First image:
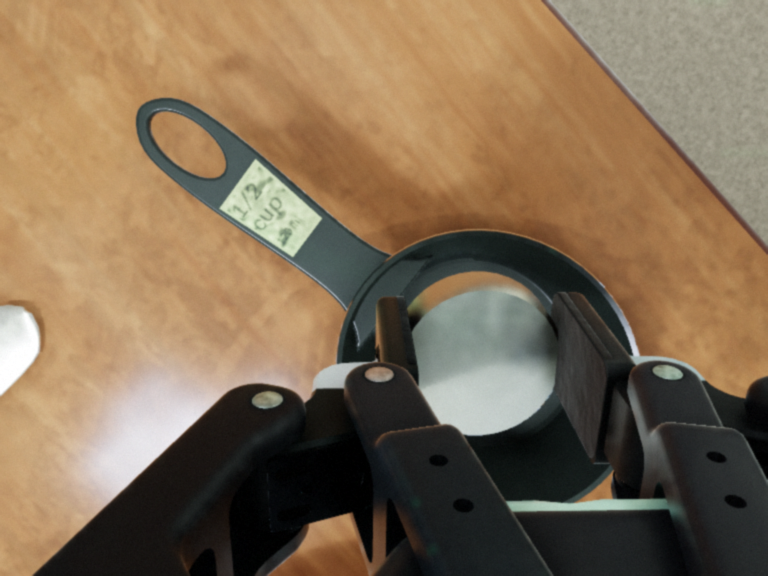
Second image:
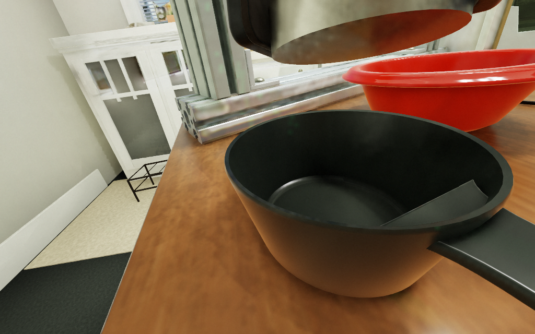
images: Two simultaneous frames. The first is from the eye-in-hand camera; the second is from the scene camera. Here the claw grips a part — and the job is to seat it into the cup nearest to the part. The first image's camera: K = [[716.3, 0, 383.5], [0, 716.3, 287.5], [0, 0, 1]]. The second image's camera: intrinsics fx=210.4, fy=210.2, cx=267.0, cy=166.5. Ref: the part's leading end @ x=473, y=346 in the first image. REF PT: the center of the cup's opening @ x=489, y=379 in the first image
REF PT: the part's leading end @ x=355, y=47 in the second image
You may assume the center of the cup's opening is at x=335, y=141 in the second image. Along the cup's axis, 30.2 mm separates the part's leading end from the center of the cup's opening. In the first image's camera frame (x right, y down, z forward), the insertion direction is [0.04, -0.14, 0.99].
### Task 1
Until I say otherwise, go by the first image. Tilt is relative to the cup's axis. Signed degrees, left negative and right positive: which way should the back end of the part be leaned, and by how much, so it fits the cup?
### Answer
-5°
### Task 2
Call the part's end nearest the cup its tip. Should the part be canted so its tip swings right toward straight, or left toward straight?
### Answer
Right
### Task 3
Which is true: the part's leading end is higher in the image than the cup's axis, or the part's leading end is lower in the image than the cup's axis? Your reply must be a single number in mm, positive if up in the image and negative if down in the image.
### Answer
16
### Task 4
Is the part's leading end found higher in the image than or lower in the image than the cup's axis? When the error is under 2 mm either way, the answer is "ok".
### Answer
Higher
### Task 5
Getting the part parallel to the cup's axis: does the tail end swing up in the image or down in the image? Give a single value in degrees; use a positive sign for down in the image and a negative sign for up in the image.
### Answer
-11
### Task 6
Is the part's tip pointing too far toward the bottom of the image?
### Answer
No
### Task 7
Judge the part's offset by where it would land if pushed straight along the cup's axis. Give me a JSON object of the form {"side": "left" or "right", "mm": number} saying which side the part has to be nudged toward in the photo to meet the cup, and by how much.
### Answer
{"side": "right", "mm": 7}
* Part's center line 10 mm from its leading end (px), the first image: x=480, y=364
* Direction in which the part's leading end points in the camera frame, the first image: [-0.04, -0.33, 0.94]
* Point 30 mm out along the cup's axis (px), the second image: x=339, y=48
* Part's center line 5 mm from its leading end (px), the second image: x=356, y=21
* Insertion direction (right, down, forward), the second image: [0.12, 0.87, 0.48]
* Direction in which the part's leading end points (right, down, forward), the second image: [0.10, 0.95, 0.28]
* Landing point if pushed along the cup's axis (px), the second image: x=347, y=164
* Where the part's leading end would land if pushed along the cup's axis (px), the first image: x=464, y=323
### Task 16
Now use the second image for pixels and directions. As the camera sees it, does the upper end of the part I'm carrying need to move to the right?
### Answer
Yes
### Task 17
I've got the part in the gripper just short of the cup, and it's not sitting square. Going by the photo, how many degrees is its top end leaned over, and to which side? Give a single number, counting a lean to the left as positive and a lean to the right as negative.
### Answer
2°
